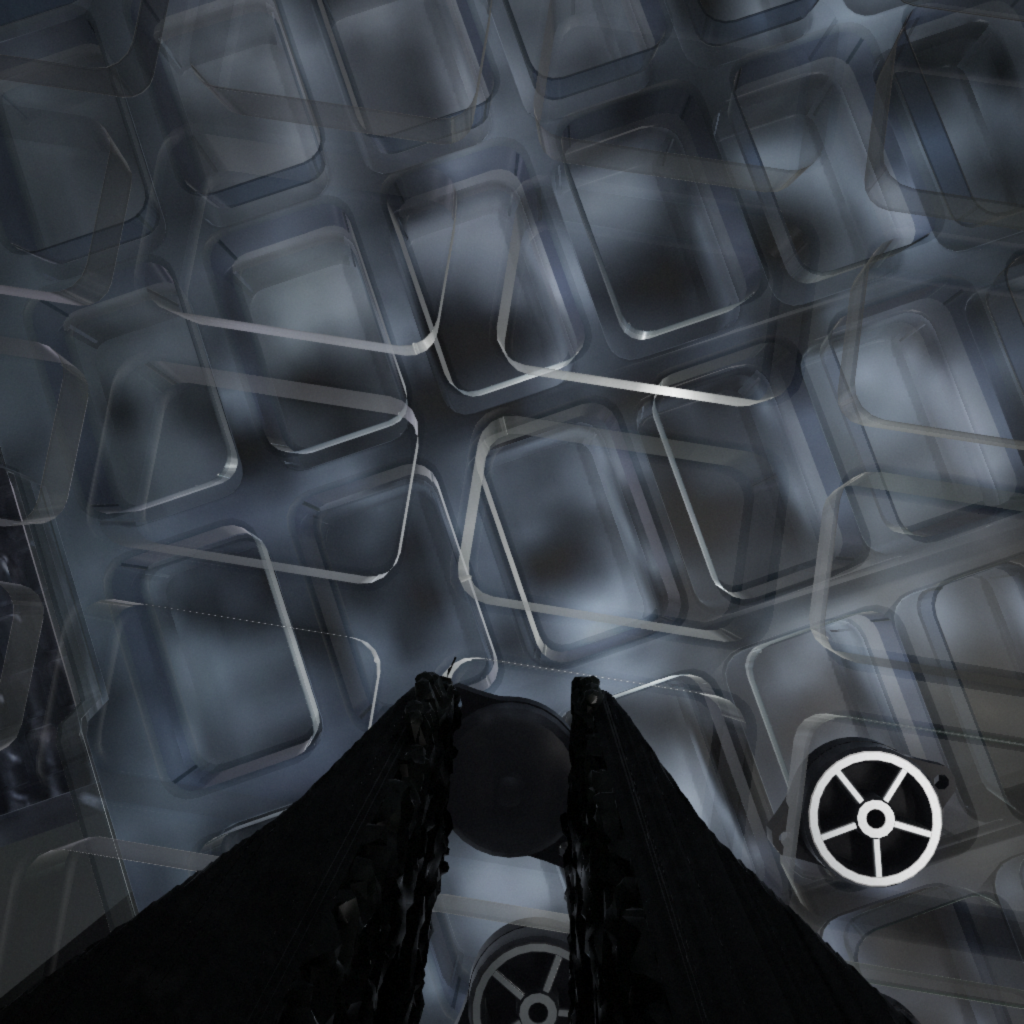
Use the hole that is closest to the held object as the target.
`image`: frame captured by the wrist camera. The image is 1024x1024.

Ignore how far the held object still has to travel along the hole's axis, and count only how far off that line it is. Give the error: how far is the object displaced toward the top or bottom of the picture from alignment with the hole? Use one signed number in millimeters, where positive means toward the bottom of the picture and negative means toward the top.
-1.1 mm

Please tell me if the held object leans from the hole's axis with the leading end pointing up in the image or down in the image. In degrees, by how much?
up, 3 deg

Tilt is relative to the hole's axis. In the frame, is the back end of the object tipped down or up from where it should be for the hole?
down

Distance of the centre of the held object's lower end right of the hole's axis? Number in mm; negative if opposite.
-9.5

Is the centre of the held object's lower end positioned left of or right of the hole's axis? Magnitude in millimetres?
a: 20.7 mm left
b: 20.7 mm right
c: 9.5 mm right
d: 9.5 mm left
d

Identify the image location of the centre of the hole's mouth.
x=583, y=776

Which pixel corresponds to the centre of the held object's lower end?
x=510, y=770

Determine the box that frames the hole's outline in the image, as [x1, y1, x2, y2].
[408, 650, 755, 906]

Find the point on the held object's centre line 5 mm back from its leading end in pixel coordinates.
x=509, y=782

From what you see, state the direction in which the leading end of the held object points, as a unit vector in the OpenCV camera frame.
[0.02, 0.03, 1.00]

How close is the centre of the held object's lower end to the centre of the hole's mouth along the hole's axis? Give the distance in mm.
Can't tell exactly from nearly end-on: about 0 to 9 mm. A side view would settle it.

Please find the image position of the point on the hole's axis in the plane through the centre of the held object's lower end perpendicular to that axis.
x=584, y=779

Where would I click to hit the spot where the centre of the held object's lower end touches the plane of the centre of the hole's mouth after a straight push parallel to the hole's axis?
x=510, y=767

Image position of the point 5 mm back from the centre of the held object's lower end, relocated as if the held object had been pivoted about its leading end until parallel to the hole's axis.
x=510, y=780
